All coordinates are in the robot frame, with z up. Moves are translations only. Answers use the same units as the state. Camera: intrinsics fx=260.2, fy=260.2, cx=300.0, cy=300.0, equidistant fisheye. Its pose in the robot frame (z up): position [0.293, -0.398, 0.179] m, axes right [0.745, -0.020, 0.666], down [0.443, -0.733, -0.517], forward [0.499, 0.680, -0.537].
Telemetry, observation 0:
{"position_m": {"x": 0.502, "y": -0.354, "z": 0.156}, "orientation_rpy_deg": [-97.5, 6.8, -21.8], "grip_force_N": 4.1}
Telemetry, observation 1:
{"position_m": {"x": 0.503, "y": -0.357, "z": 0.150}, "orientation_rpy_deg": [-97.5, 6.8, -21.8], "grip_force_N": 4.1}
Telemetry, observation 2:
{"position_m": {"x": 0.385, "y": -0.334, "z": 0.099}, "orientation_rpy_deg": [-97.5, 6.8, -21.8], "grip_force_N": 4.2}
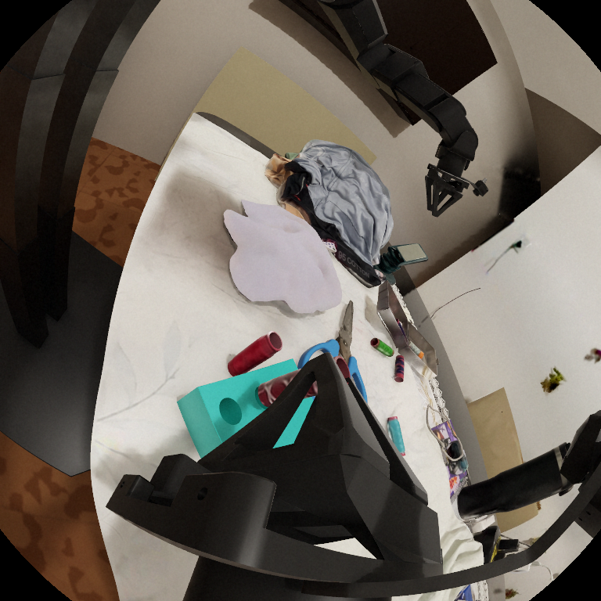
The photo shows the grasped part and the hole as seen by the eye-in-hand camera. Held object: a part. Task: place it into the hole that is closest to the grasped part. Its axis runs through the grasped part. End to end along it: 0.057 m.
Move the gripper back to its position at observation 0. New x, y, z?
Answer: {"x": 0.502, "y": -0.354, "z": 0.156}
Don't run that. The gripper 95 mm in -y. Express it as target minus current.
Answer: {"x": 0.000, "y": -0.095, "z": 0.000}
